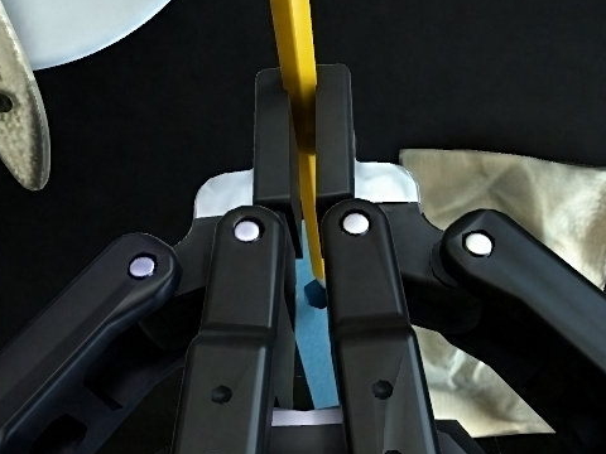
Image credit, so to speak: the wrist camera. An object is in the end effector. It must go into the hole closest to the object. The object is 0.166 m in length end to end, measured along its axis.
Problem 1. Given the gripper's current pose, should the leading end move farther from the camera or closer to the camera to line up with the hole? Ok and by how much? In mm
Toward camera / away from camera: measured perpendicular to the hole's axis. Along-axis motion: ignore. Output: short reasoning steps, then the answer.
Leading end at [325, 289], hole at [320, 292]
Gap along the axis ≈ 2.8 mm
Pushed straight in, it lands at [326, 292]
Its miss has a component of 1.6 px closer to the camera
Scale that way ≈ 2.62 px/mm
Offset = 1.6 / 2.62 = 0.6 mm
=> Farther, 0.6 mm
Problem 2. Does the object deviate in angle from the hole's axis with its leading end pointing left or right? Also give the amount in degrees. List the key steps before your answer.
Leading end at [325, 289]
50 mm back along its center line: [315, 204]
If it were straight, that would be at [303, 204]
The difference has a component of 11.3 px right
At about 3.67 px/mm, that's 11.3 / 3.67 = 3.1 mm
Its tail end leans asin(3.1 / 50) = 4° that way, so its leading end points left
=> Left, 4°
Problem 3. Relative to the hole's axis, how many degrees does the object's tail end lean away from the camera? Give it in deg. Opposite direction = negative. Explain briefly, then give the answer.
If it were straight, the object would be seen about 28° from end-on
It's seen about 27° from end-on
Its tail end leans 28 - 27 = 1° closer to the camera, so its leading end points farther from the camera
=> -1
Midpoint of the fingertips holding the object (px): [304, 100]
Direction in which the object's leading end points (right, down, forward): [0.09, 0.59, 0.81]
